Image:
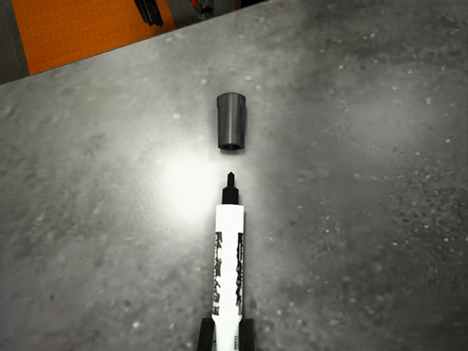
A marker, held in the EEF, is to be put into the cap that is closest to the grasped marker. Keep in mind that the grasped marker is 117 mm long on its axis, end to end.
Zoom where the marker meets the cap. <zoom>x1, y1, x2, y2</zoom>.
<zoom>170, 140, 280, 250</zoom>
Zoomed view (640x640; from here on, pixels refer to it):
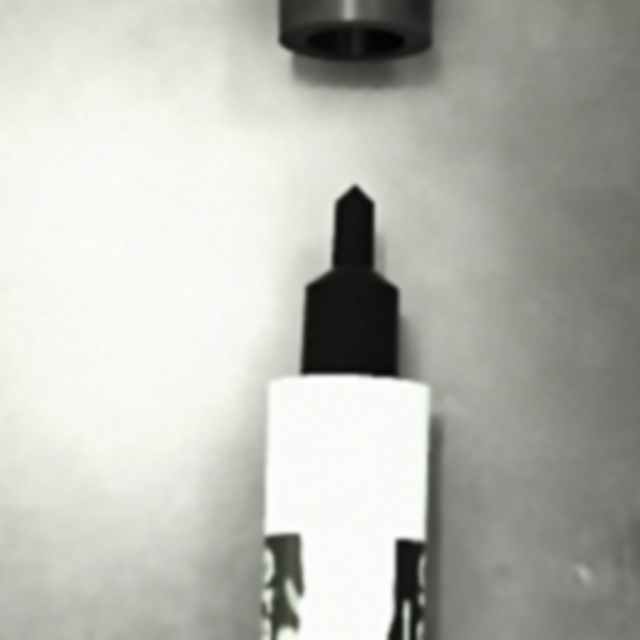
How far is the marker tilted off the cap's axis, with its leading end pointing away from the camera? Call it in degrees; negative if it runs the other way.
+3.1
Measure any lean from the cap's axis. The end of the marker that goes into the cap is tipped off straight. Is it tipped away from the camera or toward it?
away
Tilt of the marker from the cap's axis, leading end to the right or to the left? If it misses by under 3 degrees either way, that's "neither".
neither
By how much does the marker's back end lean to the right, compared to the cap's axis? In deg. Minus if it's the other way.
-1.1
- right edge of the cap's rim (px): (406, 42)
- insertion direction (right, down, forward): [0.01, -0.98, 0.19]
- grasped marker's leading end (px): (355, 183)
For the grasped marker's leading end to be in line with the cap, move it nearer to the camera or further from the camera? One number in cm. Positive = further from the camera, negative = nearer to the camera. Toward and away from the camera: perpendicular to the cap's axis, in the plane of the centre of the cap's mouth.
+0.2
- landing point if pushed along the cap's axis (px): (356, 37)
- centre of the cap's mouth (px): (355, 41)
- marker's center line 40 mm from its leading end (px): (343, 581)
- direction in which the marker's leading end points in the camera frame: [0.03, -0.97, 0.24]
